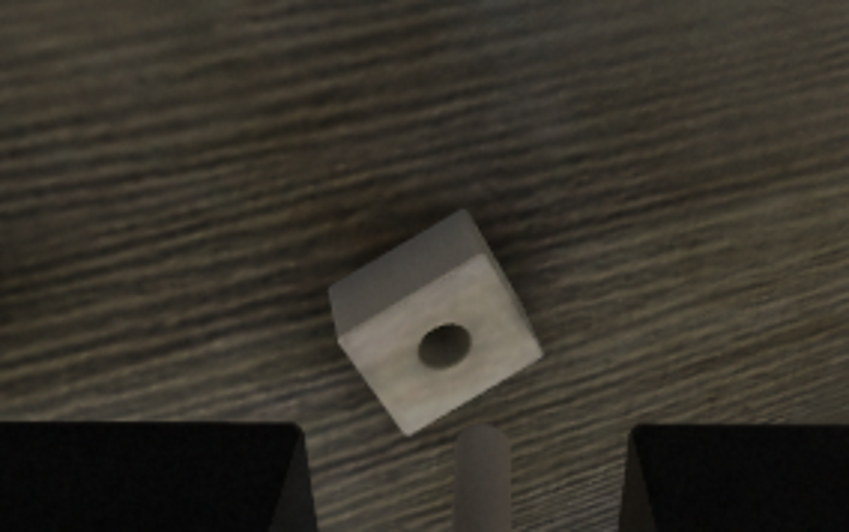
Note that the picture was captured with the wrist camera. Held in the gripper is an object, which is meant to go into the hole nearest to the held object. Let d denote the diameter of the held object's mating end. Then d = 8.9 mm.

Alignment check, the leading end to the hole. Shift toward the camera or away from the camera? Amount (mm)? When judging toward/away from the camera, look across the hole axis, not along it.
0 mm
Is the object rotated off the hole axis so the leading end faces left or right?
Right
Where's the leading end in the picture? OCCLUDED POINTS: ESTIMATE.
x=482, y=442
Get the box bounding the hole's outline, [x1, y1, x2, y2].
[419, 325, 470, 370]
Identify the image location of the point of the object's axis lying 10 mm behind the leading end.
x=481, y=496
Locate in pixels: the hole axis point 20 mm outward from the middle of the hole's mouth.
x=473, y=432
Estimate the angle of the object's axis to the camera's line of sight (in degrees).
47°
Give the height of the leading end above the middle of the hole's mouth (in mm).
23 mm
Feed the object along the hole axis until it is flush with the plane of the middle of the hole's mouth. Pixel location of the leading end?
x=449, y=346
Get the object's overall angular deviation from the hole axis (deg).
17°
